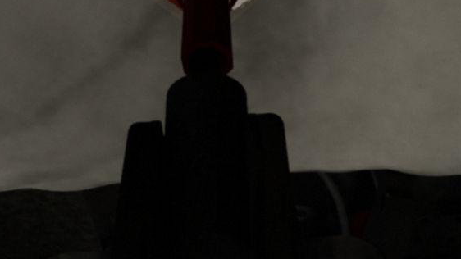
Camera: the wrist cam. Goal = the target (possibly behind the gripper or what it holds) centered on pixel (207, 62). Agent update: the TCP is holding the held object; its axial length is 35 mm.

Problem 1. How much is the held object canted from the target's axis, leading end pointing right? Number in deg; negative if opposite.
-0.2
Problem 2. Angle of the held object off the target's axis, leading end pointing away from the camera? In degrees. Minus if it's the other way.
-8.8
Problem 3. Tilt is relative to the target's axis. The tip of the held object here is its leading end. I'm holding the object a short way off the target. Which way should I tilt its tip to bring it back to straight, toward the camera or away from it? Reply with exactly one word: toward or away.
away
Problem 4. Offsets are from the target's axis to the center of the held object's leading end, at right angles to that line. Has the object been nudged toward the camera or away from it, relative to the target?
Toward it
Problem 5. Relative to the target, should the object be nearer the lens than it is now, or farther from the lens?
Farther
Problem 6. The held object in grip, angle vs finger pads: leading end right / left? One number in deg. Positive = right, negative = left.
0.1
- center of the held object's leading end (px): (206, 97)
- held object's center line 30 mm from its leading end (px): (207, 230)
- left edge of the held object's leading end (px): (166, 97)
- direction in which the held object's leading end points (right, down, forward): [0.00, -0.80, 0.60]
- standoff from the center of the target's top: 1.61 cm
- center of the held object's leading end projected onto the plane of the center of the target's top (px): (206, 50)
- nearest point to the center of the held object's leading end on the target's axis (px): (207, 109)
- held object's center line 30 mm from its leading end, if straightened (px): (206, 216)
